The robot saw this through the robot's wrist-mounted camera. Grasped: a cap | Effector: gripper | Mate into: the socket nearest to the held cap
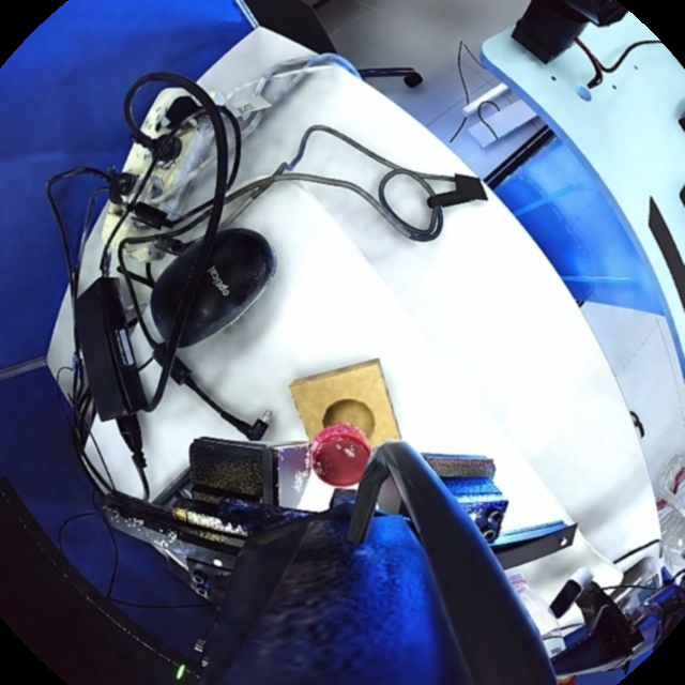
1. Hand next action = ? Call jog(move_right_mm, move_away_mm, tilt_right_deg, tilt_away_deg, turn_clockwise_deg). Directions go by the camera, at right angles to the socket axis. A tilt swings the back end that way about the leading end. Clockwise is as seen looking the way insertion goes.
jog(0.4, -0.4, -6, 11, 0)
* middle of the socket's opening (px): (348, 423)
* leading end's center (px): (340, 448)
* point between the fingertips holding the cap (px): (342, 450)
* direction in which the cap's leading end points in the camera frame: [0.00, -0.04, 1.00]
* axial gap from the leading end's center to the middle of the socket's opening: 3.16 cm
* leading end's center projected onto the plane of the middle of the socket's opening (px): (348, 423)
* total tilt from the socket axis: 13 degrees
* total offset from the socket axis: 0.06 cm
